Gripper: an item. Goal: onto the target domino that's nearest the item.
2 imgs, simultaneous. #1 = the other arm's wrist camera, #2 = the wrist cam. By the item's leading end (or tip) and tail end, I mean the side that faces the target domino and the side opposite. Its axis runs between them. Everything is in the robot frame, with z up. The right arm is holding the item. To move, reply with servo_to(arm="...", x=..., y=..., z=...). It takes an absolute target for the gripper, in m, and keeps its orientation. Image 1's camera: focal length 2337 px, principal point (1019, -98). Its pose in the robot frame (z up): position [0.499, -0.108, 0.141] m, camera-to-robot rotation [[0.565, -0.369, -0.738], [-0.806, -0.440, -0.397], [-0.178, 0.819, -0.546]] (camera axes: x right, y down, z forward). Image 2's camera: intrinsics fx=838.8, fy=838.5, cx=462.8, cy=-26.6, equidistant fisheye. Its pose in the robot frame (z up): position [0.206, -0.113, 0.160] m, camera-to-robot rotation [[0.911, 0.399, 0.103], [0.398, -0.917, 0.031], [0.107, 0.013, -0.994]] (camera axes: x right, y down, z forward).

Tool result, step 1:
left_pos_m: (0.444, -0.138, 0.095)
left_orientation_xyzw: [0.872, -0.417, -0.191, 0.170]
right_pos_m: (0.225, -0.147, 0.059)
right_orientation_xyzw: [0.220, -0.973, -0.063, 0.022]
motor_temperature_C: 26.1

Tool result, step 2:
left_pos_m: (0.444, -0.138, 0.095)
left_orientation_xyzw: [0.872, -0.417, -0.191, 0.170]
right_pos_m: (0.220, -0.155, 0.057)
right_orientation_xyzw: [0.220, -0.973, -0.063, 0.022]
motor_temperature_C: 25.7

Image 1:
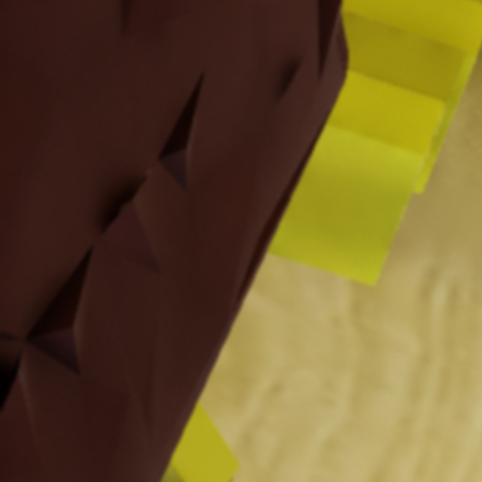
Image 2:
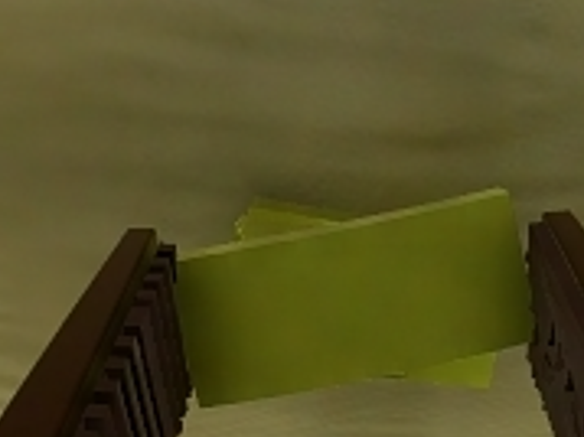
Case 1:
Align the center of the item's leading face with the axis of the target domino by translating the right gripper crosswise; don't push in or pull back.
servo_to(arm="right", x=0.227, y=-0.169, z=0.057)
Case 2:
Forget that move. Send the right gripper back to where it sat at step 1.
servo_to(arm="right", x=0.225, y=-0.147, z=0.059)
